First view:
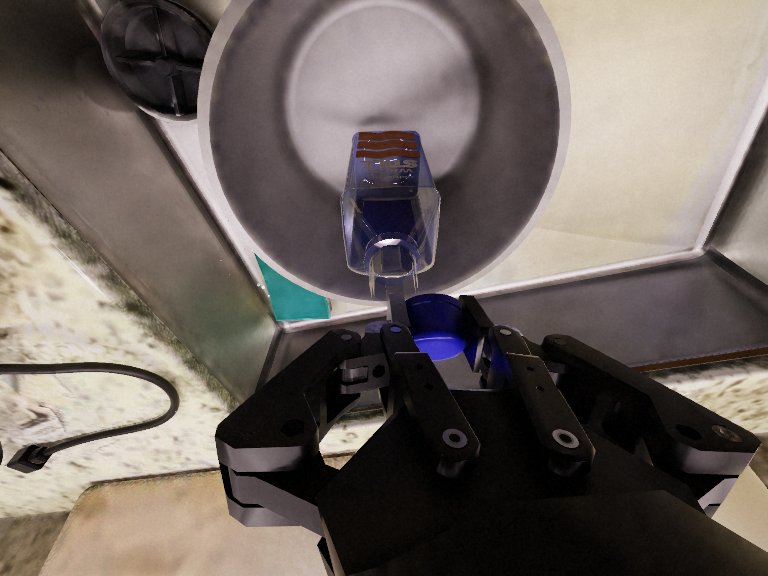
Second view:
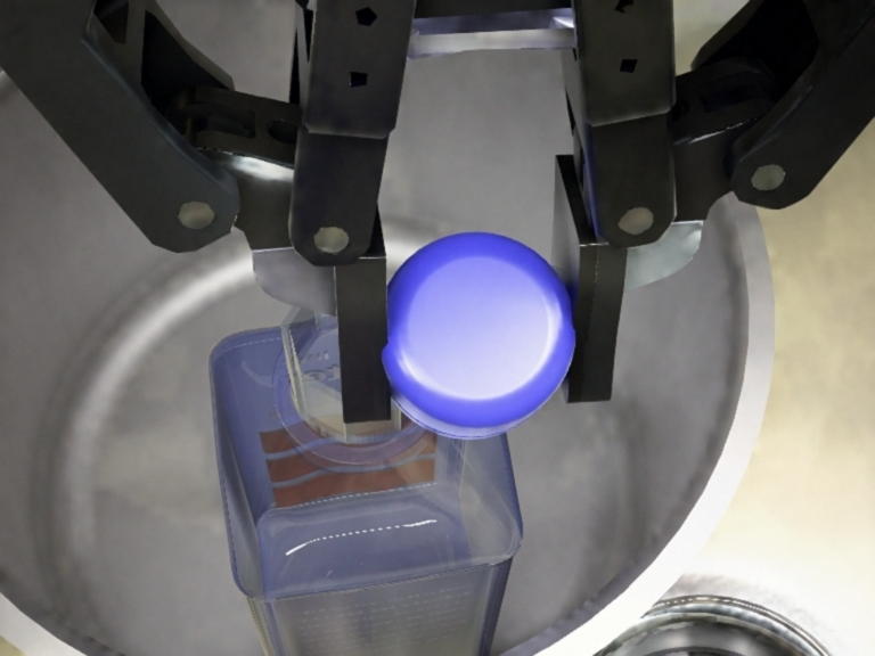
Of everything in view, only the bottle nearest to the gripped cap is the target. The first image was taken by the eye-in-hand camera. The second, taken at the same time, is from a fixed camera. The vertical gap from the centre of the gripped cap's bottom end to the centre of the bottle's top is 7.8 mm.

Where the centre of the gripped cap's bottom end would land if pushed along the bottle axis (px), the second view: (466, 364)
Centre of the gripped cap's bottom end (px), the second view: (468, 345)
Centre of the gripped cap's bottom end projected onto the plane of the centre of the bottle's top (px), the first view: (428, 299)

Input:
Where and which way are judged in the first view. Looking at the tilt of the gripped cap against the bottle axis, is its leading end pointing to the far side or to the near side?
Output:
Near side

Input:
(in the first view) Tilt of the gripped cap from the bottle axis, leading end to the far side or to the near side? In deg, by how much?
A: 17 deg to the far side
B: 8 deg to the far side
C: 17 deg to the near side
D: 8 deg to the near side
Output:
C
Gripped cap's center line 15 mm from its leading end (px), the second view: (474, 333)
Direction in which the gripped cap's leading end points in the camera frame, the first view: [0.01, -0.84, 0.54]
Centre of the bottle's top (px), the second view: (355, 333)
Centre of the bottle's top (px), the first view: (393, 287)
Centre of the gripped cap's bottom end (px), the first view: (430, 309)
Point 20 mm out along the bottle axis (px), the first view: (395, 315)

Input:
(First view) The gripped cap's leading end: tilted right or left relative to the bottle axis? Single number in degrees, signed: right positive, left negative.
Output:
+4
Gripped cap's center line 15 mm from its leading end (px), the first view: (432, 336)

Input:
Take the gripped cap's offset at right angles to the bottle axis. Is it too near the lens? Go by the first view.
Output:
No

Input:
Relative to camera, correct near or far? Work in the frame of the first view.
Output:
Near
